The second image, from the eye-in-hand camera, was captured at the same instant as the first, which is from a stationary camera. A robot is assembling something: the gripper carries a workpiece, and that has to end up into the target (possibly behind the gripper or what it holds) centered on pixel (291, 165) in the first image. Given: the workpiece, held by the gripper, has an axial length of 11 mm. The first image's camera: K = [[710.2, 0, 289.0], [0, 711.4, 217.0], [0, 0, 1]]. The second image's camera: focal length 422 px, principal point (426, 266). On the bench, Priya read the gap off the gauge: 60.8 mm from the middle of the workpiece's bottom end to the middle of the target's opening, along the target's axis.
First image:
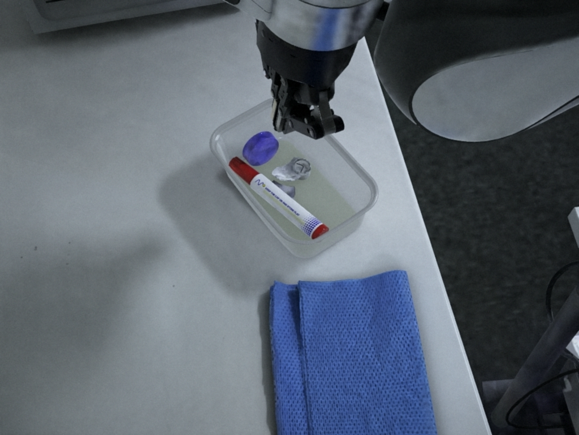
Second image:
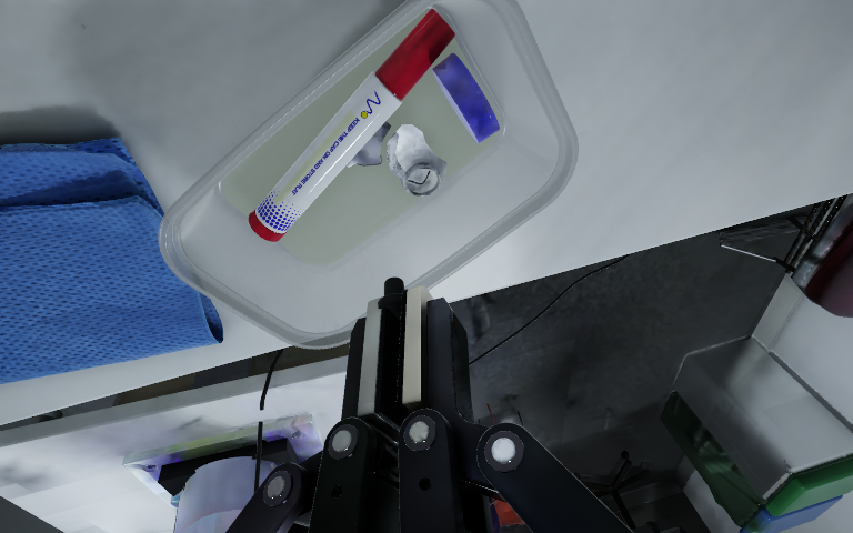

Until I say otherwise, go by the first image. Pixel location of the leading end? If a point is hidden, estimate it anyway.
(276, 128)
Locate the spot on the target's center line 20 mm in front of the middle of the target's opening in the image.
(290, 153)
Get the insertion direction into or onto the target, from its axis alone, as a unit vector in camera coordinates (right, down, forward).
[0.04, 0.54, 0.84]
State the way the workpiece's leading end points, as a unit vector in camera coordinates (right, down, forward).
[-0.18, 0.42, 0.89]
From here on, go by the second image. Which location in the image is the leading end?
(393, 281)
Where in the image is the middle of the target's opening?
(379, 210)
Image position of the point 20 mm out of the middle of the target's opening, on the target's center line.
(386, 236)
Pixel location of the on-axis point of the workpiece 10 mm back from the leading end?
(395, 309)
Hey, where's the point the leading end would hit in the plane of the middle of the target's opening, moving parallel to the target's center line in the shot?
(369, 187)
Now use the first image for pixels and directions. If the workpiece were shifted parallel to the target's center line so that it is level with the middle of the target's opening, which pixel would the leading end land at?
(280, 168)
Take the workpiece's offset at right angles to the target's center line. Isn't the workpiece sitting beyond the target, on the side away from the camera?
No
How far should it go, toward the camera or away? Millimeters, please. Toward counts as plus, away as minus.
-2.6 mm
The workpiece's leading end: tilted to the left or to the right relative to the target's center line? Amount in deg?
Unclear from this view: somewhere between 23 deg left and 10 deg right. A closer look or another angle would help.
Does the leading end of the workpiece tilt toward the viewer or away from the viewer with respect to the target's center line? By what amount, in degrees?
Can't tell exactly from this view: probably between 9 deg toward and 24 deg away. A closer look or another angle would help.
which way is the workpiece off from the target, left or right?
left
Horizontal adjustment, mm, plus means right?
11.6 mm
